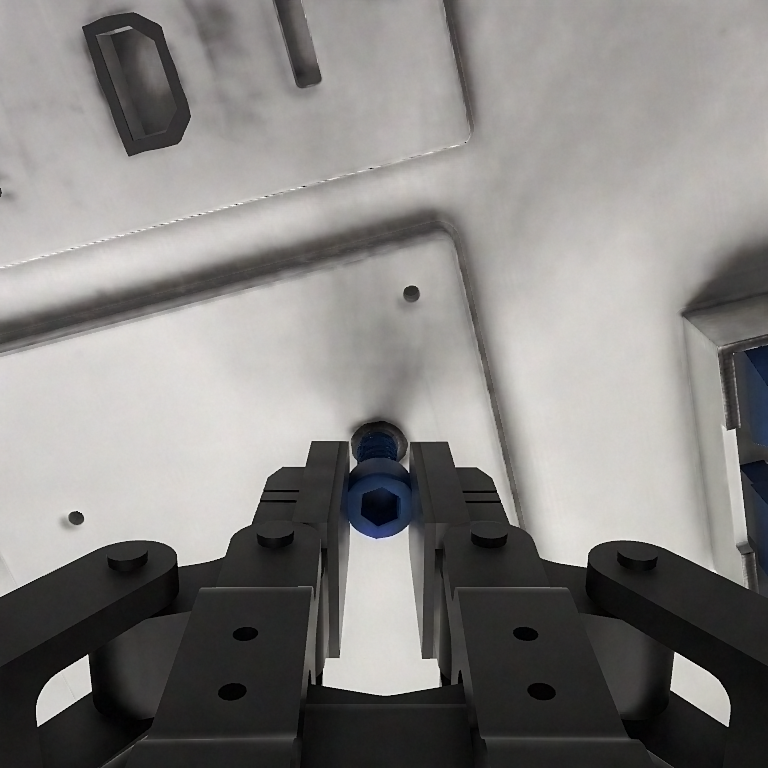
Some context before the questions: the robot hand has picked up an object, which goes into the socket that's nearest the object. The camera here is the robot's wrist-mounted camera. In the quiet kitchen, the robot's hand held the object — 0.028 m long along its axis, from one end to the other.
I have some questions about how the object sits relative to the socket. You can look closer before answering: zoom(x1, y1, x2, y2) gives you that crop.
zoom(290, 410, 440, 560)
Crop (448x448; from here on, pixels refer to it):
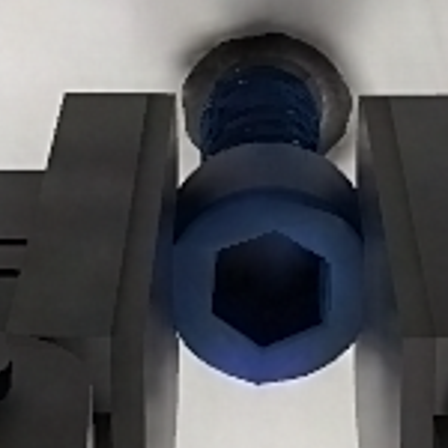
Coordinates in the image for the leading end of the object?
(260, 117)
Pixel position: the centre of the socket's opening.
(265, 107)
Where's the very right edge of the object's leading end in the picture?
(319, 115)
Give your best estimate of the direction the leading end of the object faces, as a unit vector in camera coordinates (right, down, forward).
[-0.03, -0.29, 0.96]
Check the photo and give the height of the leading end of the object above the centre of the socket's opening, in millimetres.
1.1 mm
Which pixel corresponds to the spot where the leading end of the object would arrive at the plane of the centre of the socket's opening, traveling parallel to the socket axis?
(259, 110)
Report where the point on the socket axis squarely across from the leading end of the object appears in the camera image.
(265, 114)
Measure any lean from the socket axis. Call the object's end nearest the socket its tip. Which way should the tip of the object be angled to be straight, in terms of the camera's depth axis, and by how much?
Toward the camera, 6°
